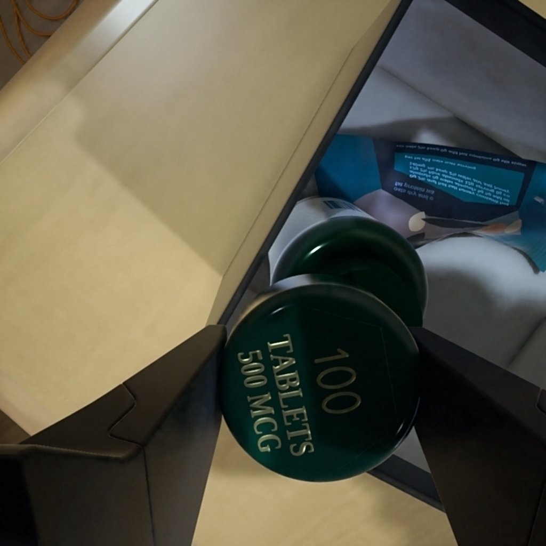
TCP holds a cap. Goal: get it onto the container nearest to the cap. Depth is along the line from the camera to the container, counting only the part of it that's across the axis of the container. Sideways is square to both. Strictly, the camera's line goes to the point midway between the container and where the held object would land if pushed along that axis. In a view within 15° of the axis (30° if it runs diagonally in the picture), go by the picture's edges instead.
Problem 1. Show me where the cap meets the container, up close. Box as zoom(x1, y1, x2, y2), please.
zoom(170, 190, 510, 530)
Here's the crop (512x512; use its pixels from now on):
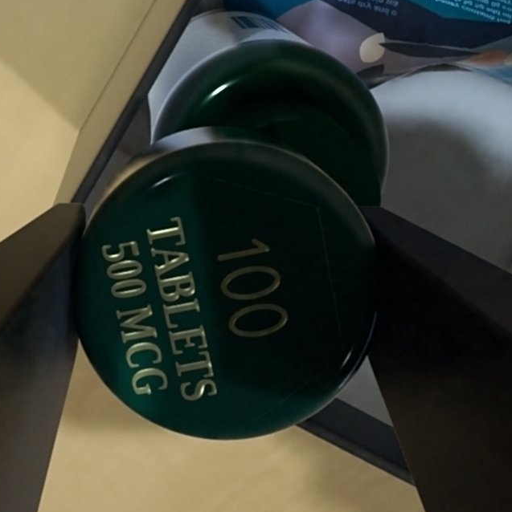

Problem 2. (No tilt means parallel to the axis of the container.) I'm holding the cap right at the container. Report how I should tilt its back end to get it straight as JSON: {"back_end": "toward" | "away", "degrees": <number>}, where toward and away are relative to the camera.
{"back_end": "away", "degrees": 6}

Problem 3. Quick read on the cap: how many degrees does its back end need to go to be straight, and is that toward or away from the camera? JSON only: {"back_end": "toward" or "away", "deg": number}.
{"back_end": "away", "deg": 6}

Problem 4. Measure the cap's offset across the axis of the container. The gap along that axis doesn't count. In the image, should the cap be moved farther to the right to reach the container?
Yes

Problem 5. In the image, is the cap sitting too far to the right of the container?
No
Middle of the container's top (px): (293, 204)
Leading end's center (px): (217, 255)
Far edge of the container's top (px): (322, 278)
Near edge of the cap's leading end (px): (168, 134)
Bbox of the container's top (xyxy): [206, 120, 380, 283]
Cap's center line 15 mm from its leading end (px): (225, 292)
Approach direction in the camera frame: [-0.01, -0.25, 0.97]
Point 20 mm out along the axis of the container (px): (319, 250)
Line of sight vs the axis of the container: 23 degrees
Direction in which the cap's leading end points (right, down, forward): [0.01, -0.14, 0.99]
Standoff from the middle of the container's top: 21 mm
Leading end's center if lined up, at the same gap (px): (321, 253)
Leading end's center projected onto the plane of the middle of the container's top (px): (206, 206)
